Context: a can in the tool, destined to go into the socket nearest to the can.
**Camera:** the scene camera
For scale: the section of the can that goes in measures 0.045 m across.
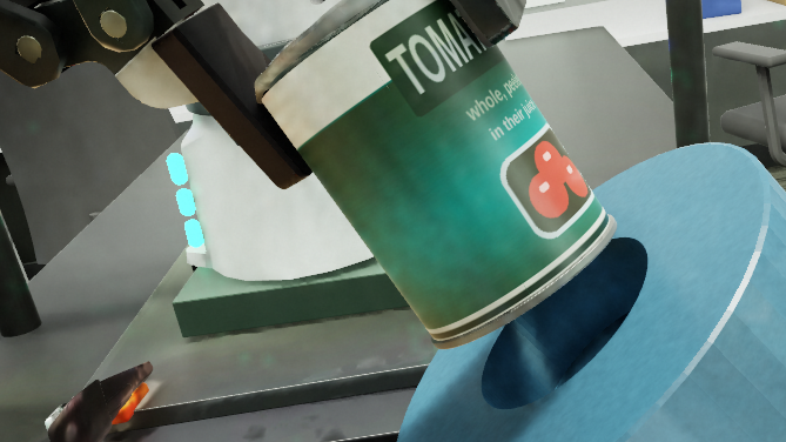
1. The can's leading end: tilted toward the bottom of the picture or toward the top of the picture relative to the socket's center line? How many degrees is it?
down, 12°

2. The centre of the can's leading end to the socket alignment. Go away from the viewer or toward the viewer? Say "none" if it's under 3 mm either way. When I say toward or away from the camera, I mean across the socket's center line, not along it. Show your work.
Leading end at (525, 283), socket at (561, 320)
Gap along the axis ≈ 11.2 mm
Pushed straight in, it lands at (561, 318)
Its miss has a component of 1.5 px away from the viewer
Scale that way ≈ 1.92 px/mm
Offset = 1.5 / 1.92 = 0.8 mm
So: none

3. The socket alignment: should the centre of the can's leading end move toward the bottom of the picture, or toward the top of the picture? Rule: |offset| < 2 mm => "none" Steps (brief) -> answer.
Leading end at (525, 283), socket at (561, 320)
Gap along the axis ≈ 11.2 mm
Pushed straight in, it lands at (561, 318)
Its miss has a component of 1.7 px toward the top of the picture
Scale that way ≈ 4.78 px/mm
Offset = 1.7 / 4.78 = 0.4 mm
So: none

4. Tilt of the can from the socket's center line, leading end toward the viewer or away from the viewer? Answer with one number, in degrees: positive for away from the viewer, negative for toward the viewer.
-9
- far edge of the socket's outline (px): (531, 292)
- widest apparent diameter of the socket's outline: 221 px
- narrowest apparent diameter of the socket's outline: 90 px
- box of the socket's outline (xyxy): [481, 237, 647, 409]
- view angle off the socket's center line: 66°
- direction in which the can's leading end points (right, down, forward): [0.56, 0.80, 0.21]
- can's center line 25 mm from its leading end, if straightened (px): (438, 201)
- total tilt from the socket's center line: 14°
